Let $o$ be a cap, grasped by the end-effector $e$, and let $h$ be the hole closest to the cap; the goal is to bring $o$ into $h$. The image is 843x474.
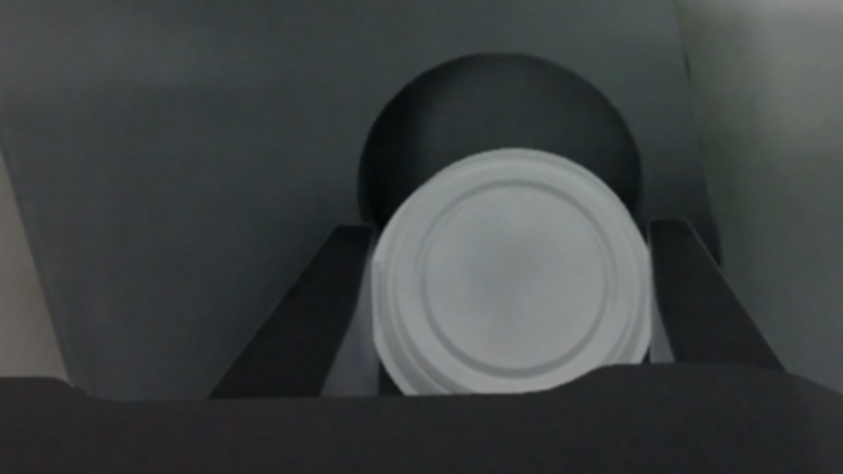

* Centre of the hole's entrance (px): (500, 191)
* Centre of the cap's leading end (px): (515, 278)
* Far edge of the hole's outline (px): (489, 324)
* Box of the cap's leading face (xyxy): [384, 148, 646, 407]
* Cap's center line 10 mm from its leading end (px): (511, 297)
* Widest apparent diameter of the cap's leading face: 263 px
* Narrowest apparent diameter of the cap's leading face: 258 px
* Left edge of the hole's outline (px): (357, 180)
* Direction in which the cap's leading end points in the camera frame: [0.00, -0.07, 1.00]
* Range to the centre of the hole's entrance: 17.7 cm
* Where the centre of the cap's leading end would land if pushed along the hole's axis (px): (516, 266)
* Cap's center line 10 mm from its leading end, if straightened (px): (513, 313)
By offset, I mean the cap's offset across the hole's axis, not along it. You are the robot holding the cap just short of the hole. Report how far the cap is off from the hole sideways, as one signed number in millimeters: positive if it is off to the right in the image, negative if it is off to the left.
+3 mm
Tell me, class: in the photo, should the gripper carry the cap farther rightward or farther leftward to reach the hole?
It should carry it farther leftward.
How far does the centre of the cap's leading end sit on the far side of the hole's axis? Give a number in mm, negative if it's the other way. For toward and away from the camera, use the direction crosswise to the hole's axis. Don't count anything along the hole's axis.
9
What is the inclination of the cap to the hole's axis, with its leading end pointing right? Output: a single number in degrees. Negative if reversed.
2
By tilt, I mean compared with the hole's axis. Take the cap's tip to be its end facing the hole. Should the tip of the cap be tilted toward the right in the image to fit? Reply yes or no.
no
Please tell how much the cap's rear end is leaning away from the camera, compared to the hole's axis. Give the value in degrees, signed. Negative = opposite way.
-10
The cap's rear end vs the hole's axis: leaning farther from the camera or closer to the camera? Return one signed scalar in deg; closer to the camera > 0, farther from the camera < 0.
10
